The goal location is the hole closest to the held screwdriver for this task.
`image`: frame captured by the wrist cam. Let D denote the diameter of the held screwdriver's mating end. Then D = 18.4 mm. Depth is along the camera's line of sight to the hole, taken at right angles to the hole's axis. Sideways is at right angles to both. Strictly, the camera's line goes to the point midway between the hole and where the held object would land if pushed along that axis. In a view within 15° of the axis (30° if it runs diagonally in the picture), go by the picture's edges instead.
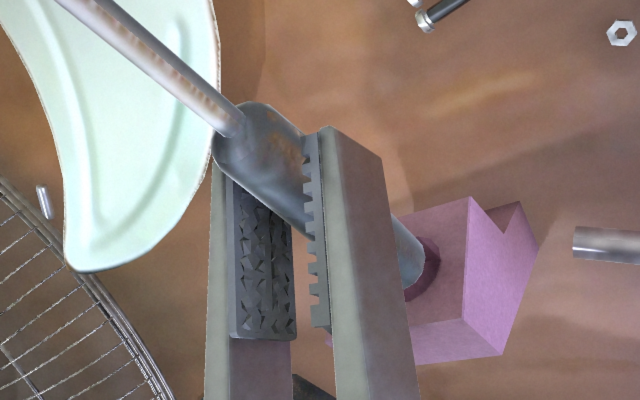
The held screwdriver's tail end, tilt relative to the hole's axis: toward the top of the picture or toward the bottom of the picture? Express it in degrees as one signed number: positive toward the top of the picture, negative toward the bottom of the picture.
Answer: -2

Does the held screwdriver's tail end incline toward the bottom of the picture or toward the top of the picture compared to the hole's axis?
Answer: down

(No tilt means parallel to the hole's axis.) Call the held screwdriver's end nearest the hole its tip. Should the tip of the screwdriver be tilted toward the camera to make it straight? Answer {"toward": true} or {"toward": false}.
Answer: {"toward": true}

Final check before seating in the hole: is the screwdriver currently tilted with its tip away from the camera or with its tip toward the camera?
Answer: It is tilted with its tip 15° away from the camera.

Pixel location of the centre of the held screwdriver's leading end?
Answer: [400, 265]

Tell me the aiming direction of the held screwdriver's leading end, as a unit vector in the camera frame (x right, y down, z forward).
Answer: [0.52, 0.42, 0.74]

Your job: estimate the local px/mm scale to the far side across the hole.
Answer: 2.4

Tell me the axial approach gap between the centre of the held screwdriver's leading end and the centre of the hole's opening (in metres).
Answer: 0.003 m

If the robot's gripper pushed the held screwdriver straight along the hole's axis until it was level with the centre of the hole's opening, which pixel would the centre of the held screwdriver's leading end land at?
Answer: [406, 271]

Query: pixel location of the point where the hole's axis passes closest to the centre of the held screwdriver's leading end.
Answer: [400, 263]
